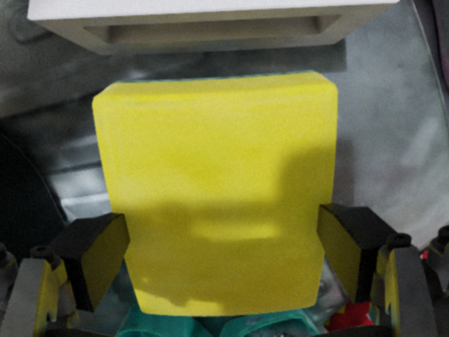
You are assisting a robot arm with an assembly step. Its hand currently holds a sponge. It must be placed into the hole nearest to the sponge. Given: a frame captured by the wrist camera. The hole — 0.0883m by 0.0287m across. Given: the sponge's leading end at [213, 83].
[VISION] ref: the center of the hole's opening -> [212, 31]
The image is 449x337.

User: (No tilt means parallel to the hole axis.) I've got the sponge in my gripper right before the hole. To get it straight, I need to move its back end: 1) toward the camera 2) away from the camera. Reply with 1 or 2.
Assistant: 1
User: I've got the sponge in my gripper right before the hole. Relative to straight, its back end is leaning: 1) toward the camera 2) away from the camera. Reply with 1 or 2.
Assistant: 2
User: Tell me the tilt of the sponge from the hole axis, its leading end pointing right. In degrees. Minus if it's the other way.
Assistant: -1
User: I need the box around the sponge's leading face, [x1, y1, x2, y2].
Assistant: [91, 68, 337, 95]
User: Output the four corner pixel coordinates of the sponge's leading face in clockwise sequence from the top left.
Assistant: [91, 95], [112, 79], [317, 68], [337, 82]
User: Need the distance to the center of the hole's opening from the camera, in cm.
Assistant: 11.6 cm
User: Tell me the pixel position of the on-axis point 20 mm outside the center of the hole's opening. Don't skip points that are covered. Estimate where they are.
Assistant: [214, 87]
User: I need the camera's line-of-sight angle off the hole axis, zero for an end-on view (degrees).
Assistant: 76°
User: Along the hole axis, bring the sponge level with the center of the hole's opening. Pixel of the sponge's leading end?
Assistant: [211, 32]
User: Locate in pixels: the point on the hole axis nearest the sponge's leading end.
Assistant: [214, 83]
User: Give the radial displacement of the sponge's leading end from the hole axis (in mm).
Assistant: 1 mm
